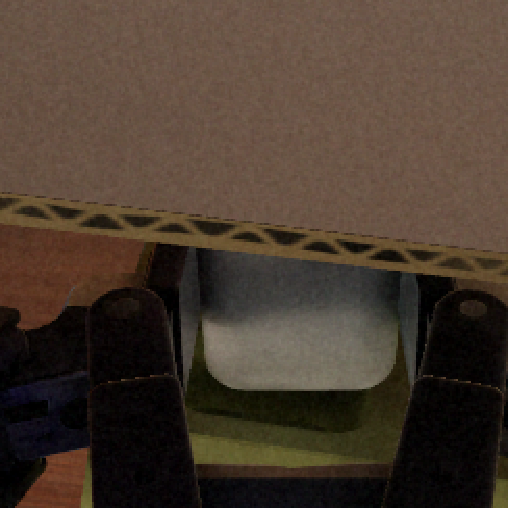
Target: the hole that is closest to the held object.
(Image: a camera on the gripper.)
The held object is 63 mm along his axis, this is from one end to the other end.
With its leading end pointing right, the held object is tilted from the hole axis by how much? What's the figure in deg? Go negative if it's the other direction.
9
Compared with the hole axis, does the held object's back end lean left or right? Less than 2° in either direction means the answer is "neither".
left
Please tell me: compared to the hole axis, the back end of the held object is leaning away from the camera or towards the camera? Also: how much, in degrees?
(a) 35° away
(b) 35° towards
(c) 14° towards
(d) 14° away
c
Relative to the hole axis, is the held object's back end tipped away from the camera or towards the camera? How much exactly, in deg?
towards, 14°
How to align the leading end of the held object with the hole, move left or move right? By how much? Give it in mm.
left, 4.3 mm
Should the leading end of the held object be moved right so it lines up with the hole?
no
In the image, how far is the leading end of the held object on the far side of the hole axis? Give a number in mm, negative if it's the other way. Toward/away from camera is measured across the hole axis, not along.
2.4
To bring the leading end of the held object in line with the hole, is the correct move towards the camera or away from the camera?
towards
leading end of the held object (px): [300, 345]
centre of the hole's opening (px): [271, 378]
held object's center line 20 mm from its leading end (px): [300, 277]
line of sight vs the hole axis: 52°
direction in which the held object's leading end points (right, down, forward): [0.00, 0.81, 0.58]
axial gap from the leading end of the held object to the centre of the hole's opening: 7.8 mm
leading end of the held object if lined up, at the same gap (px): [278, 348]
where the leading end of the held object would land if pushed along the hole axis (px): [293, 375]
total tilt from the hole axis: 17°
